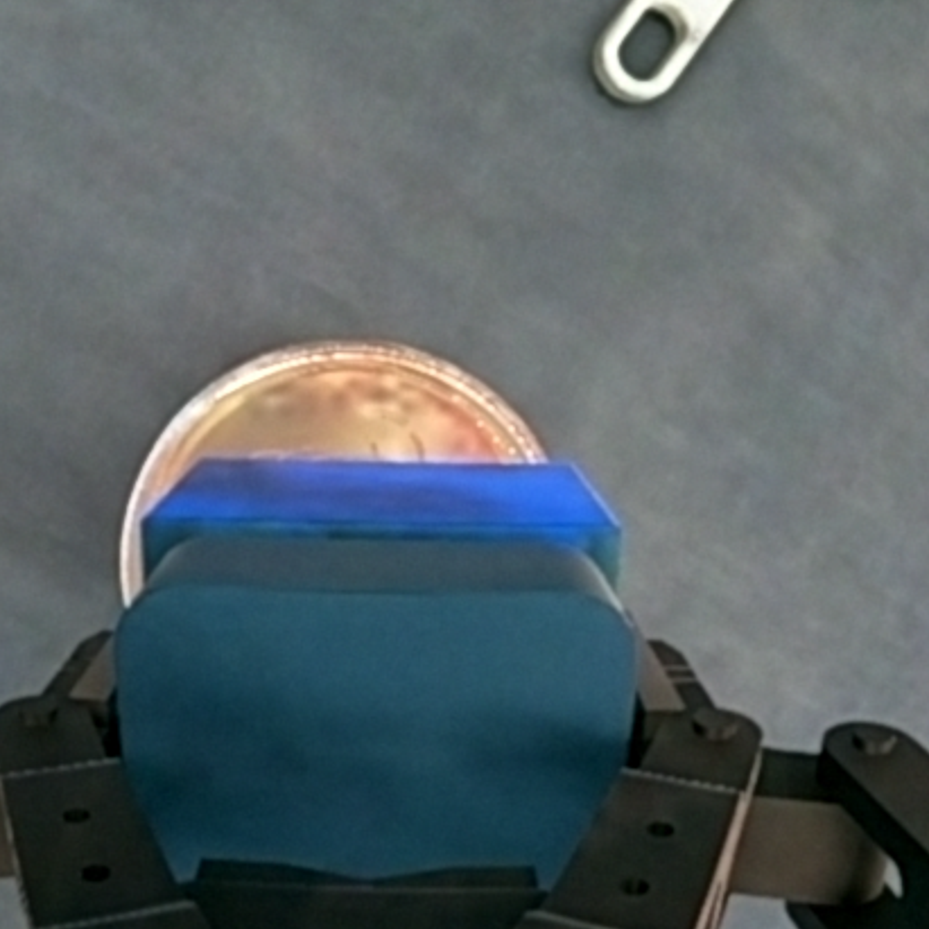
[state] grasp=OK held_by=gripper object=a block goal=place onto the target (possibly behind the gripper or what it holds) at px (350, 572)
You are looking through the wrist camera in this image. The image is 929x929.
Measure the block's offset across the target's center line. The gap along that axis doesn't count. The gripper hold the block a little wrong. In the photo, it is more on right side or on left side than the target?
Right side
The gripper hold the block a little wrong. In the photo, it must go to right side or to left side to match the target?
Left side
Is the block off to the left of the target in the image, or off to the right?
It's off to the right.
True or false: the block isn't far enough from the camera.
False
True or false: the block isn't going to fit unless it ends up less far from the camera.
True
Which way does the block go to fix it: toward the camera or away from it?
Toward the camera, 9.7 mm.
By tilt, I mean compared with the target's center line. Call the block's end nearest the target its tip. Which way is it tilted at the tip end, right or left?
right
